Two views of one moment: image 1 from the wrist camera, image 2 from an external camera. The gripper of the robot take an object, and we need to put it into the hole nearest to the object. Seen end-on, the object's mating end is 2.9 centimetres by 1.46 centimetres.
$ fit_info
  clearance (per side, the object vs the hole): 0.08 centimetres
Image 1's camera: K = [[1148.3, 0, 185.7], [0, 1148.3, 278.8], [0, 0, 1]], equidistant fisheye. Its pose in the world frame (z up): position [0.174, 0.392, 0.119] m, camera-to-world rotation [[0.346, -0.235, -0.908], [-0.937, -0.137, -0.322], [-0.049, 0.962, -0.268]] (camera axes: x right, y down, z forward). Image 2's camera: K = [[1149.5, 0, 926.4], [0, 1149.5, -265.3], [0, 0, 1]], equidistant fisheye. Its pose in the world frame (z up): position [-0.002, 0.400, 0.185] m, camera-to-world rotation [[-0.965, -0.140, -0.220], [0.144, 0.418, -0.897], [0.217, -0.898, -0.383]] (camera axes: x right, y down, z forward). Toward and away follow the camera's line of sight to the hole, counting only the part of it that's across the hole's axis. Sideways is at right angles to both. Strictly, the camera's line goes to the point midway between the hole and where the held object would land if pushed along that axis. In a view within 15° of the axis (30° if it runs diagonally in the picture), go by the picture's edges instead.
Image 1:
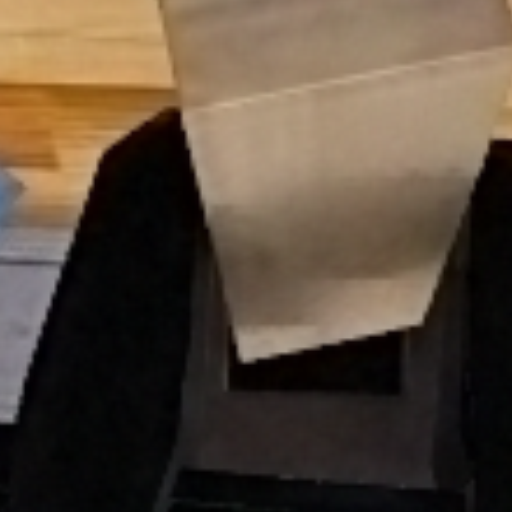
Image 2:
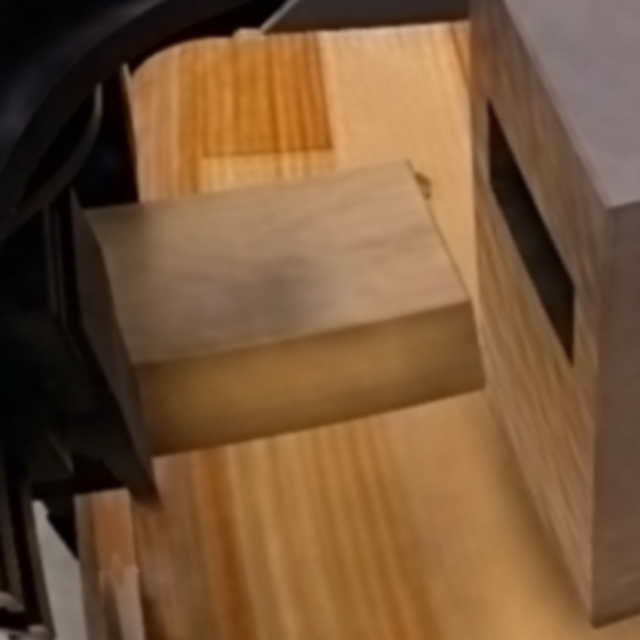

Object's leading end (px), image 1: [322, 300]
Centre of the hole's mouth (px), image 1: [317, 343]
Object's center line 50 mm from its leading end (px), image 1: [331, 191]
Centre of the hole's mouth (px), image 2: [526, 230]
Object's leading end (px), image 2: [446, 268]
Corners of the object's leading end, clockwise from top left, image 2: [410, 155], [474, 295], [489, 390], [423, 245]
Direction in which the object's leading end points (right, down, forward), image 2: [0.81, -0.05, 0.59]
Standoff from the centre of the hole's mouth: 10 mm
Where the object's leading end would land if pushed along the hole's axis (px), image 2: [525, 251]
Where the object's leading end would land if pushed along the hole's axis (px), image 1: [321, 316]

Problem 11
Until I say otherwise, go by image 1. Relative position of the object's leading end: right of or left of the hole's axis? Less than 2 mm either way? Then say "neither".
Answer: neither

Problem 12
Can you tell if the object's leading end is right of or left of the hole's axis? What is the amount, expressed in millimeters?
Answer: Right, 1 mm

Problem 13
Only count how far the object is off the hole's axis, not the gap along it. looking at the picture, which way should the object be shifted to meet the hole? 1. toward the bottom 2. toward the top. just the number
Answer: 1

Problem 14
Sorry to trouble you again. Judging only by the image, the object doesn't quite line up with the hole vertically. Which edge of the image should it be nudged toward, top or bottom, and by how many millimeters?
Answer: Bottom, 5 mm

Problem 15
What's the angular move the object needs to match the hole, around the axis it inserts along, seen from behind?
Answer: 14 degrees clockwise

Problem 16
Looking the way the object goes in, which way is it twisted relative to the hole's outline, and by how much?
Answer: Counterclockwise, 14°

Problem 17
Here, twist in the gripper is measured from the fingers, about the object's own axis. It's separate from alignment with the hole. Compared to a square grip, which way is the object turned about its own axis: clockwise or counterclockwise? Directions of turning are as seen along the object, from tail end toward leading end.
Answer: Counterclockwise
